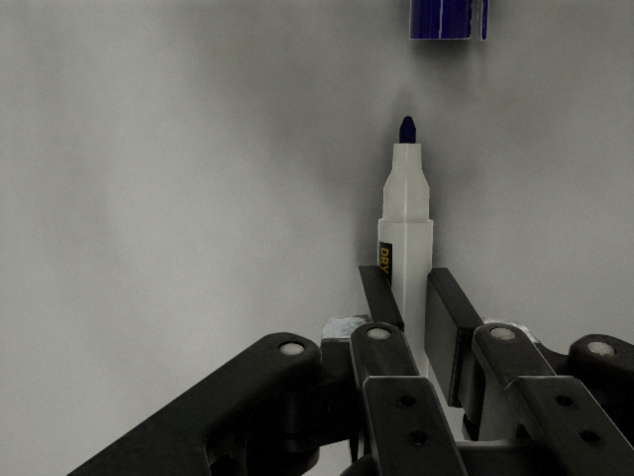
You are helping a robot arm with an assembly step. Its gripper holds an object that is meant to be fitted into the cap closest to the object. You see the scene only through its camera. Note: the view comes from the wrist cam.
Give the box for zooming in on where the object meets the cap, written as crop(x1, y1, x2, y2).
crop(320, 0, 560, 240)
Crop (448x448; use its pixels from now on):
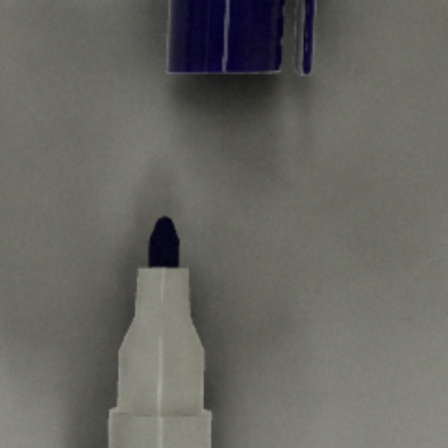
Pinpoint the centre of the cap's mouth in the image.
(222,73)
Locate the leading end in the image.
(164,215)
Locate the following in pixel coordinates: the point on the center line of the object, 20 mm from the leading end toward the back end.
(161,353)
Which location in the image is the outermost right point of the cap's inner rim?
(271,72)
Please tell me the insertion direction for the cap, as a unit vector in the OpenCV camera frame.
[-0.01, -0.95, -0.32]
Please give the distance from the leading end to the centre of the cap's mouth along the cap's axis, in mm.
19.5 mm
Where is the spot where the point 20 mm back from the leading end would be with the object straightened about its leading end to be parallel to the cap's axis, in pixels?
(160,350)
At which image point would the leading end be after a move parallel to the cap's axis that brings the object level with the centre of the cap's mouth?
(169,74)
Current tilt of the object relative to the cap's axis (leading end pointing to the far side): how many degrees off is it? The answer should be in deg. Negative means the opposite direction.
+10
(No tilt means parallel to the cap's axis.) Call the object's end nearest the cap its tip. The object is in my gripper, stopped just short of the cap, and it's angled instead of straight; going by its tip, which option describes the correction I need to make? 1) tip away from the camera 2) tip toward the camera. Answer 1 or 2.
2
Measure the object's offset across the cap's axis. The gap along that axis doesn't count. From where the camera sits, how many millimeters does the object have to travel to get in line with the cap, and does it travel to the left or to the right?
7.3 mm, to the right
